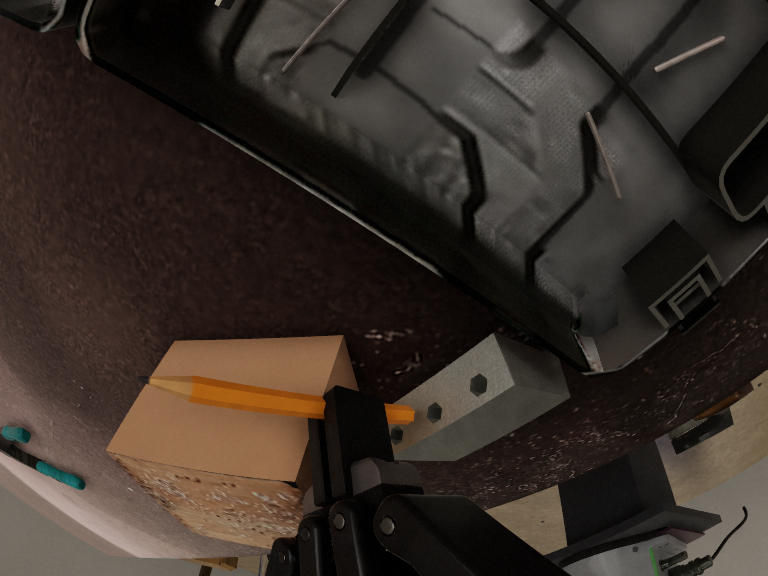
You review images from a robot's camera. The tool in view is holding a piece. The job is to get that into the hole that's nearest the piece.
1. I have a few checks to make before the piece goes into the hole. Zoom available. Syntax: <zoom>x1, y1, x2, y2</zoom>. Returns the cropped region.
<zoom>370, 370, 470, 470</zoom>
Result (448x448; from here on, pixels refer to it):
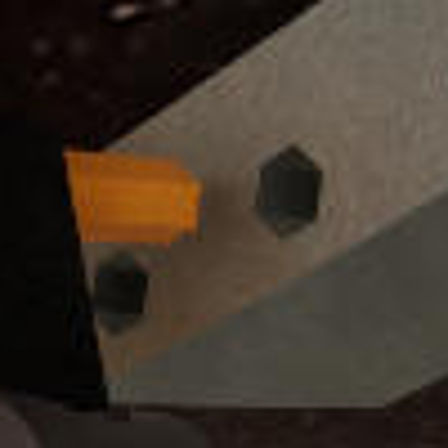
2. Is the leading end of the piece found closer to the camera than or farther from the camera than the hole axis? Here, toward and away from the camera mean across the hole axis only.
Farther
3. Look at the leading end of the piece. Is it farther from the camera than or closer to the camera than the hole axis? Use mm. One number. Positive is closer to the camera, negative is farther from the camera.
-7.6
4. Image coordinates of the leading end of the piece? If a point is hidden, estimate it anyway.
[170, 202]
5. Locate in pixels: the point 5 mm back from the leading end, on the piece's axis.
[132, 199]
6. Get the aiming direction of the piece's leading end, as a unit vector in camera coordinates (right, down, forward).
[0.73, 0.27, 0.63]
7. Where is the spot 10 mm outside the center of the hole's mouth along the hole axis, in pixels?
[210, 181]
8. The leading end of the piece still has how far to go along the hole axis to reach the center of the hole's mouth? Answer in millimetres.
7.1 mm
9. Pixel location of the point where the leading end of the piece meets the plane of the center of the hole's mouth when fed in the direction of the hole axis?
[225, 209]
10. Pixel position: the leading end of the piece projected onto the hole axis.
[233, 184]
